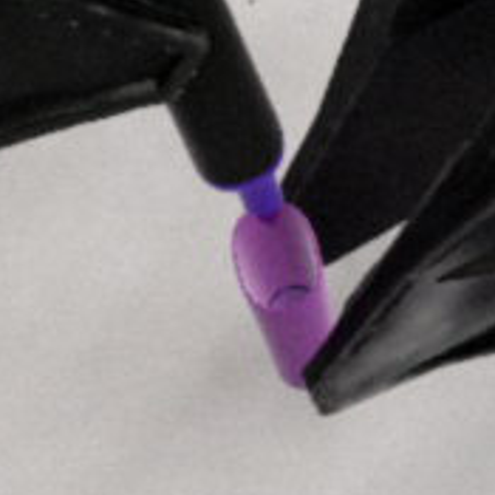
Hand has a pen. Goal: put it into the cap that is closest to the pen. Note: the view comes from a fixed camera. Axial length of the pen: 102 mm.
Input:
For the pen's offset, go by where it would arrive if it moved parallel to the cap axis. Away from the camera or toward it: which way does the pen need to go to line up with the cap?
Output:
toward

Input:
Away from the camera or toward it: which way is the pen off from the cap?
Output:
away

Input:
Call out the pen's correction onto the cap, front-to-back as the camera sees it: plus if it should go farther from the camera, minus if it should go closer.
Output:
-7.8 mm

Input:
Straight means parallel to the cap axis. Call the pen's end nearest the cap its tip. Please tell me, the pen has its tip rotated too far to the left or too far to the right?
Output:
Too far to the right.

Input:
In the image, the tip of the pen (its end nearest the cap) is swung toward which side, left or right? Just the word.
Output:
right

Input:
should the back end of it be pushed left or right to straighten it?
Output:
right
